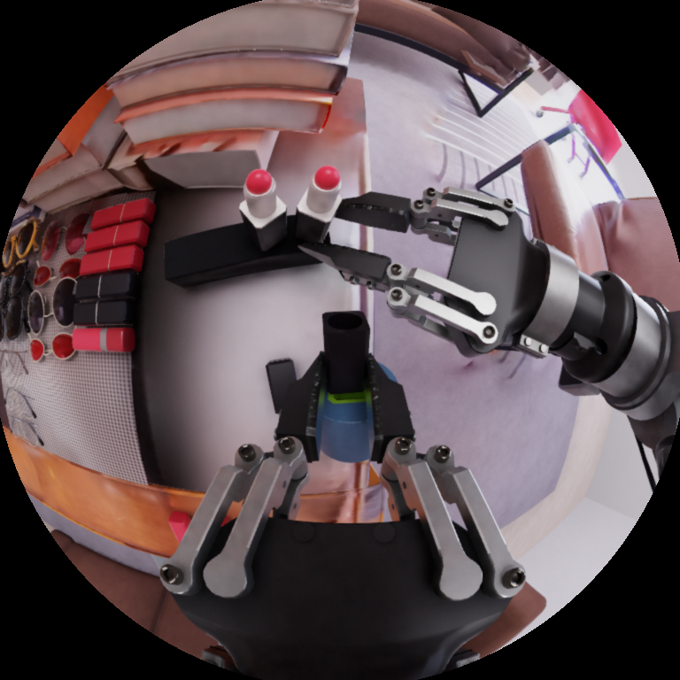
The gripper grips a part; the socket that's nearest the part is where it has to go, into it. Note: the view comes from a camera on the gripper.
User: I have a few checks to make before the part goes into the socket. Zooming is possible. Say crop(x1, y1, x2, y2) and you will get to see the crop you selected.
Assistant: crop(280, 280, 410, 410)
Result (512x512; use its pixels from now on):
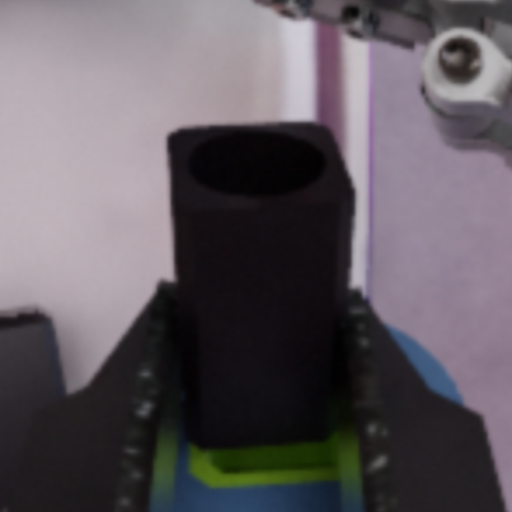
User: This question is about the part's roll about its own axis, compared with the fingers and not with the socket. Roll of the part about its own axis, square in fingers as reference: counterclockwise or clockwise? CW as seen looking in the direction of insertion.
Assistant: counterclockwise
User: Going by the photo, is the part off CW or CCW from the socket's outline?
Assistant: It's off 3° CCW.
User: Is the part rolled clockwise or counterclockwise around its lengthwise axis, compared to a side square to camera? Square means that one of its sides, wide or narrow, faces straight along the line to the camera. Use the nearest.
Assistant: counterclockwise
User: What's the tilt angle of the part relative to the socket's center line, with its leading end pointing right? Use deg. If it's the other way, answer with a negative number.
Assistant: -1
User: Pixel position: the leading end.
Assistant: (256, 404)
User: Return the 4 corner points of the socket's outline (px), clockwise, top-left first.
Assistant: (204, 365), (350, 357), (371, 465), (206, 474)
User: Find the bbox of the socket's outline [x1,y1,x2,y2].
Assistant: [204, 357, 371, 474]
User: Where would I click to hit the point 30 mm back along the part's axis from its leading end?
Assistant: (256, 224)
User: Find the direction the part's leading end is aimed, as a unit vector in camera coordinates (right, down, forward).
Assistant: [0.01, 0.84, 0.54]
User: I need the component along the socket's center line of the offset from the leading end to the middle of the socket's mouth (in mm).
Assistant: 2 mm
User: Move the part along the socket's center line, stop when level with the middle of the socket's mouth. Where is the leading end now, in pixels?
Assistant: (256, 412)
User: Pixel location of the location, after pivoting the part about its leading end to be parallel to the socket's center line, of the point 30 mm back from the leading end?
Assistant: (251, 227)
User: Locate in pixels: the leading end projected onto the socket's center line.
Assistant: (283, 405)
